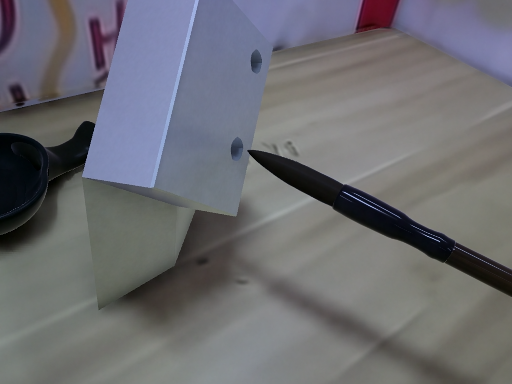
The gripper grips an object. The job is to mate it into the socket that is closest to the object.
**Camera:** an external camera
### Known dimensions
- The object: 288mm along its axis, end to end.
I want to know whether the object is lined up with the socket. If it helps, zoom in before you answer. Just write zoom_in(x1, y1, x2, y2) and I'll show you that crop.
zoom_in(200, 90, 330, 220)
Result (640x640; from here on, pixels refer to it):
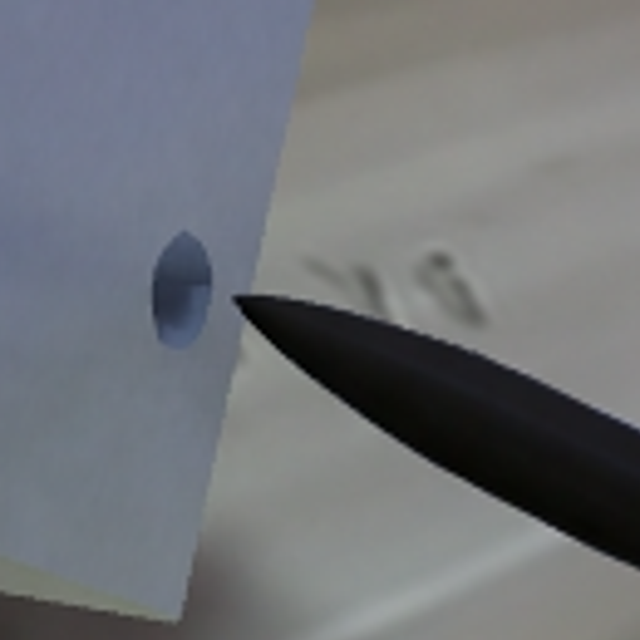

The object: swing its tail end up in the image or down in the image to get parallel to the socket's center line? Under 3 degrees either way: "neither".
up

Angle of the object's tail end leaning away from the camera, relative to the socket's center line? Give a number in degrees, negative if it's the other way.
12

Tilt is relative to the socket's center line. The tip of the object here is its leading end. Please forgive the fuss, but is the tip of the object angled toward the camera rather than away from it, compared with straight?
Yes

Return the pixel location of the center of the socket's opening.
[182, 291]

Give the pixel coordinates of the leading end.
[234, 297]

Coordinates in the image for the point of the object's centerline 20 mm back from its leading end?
[482, 422]

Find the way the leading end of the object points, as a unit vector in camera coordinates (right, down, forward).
[-0.86, -0.45, 0.23]

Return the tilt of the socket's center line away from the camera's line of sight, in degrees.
59 degrees

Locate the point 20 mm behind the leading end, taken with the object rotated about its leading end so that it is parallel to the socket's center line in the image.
[492, 323]

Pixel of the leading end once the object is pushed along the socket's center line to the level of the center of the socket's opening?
[178, 291]
